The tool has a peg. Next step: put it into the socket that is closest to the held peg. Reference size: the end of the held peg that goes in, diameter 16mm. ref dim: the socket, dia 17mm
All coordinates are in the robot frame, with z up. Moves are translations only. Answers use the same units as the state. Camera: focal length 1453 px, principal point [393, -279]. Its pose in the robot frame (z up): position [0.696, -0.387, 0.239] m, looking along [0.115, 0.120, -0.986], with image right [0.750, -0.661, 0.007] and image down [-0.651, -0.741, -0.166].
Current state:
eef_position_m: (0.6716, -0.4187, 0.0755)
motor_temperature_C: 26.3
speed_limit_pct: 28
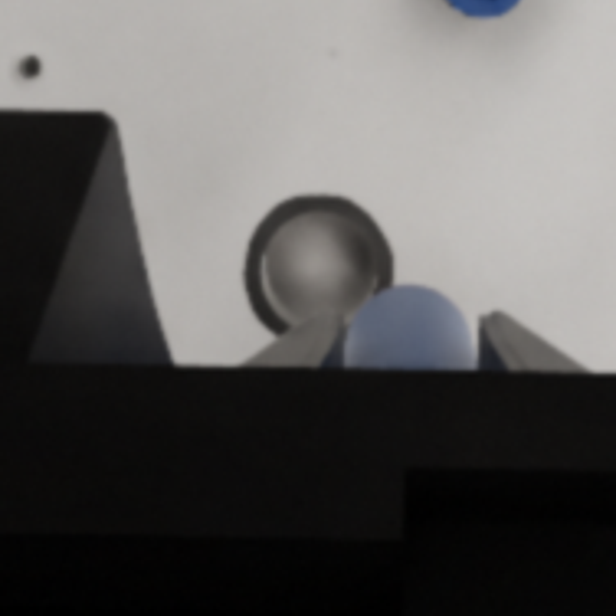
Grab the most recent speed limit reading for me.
28%
